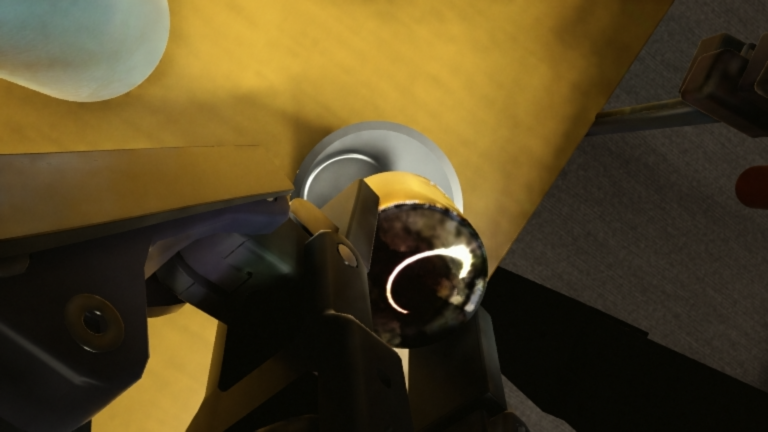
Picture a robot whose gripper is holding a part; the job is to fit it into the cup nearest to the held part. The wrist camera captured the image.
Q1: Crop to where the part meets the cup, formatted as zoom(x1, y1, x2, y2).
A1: zoom(160, 42, 550, 432)
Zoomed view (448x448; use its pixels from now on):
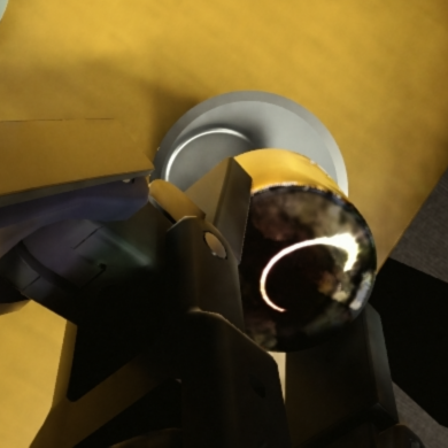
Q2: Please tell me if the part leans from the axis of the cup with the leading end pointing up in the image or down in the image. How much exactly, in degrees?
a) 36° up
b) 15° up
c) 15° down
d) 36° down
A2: b
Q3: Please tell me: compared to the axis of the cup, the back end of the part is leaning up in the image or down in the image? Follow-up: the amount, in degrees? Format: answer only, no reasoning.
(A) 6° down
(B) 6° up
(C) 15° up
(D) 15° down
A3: D
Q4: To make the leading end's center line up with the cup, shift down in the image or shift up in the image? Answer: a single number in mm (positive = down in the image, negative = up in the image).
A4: -6.0
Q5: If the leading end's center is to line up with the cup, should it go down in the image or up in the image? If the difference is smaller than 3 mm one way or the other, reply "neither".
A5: up
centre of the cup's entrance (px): [250, 191]
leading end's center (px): [268, 223]
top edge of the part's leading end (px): [271, 147]
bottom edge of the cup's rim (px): [250, 281]
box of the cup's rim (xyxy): [159, 101, 336, 280]
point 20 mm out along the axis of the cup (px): [261, 195]
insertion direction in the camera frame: [-0.16, -0.06, 0.98]
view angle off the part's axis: 22°
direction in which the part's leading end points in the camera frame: [-0.12, -0.32, 0.94]
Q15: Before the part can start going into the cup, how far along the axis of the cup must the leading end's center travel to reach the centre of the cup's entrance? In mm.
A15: Unclear from nearly end-on: probably 30 to 51 mm. A side view would help.
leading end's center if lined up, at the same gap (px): [271, 198]
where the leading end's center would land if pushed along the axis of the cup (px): [246, 212]
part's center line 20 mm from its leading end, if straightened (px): [284, 231]
